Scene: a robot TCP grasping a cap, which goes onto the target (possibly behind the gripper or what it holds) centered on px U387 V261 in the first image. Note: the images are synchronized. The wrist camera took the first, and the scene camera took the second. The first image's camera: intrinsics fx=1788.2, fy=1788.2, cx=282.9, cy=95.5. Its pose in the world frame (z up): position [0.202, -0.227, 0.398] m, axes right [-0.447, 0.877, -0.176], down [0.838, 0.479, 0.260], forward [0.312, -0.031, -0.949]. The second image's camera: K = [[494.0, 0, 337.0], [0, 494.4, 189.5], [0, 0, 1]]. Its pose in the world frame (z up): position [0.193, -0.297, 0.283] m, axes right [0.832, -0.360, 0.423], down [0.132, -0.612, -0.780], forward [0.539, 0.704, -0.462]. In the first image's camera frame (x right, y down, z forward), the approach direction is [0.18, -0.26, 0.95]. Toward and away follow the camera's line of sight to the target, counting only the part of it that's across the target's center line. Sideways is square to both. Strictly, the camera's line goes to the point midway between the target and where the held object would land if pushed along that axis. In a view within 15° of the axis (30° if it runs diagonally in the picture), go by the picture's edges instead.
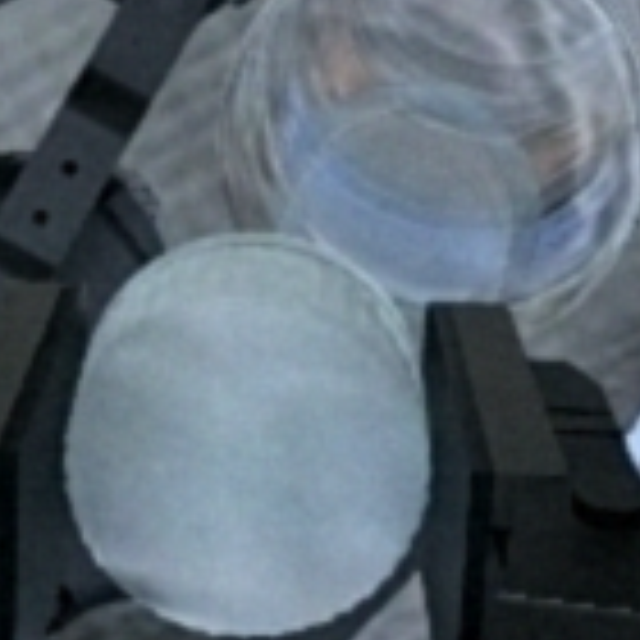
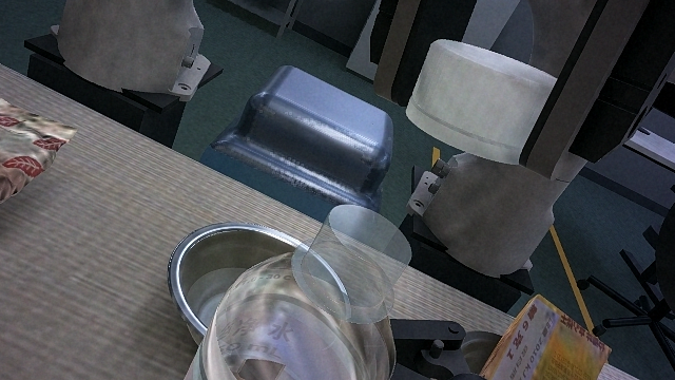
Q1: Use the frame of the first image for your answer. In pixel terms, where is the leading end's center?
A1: [252, 396]
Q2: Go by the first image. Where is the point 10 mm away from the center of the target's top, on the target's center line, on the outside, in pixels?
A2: [376, 295]
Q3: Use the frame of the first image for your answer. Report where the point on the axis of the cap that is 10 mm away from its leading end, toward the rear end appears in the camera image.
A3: [247, 442]
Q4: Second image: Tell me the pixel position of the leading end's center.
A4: [470, 132]
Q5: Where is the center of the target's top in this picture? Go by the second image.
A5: [370, 233]
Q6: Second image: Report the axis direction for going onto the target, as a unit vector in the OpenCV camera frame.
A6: [-0.42, 0.78, 0.46]
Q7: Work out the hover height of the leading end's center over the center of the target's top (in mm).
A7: 37 mm
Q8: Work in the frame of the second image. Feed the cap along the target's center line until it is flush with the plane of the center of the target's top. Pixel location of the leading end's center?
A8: [391, 253]
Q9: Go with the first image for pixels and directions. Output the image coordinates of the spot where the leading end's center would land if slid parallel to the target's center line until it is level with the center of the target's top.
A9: [318, 252]
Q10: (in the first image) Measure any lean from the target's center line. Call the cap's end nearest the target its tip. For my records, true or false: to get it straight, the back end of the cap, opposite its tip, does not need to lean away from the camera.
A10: False
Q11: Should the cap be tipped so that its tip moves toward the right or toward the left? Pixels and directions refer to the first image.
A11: Its tip should move toward the right.
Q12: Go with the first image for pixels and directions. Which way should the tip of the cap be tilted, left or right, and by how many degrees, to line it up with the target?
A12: Right, 7 degrees
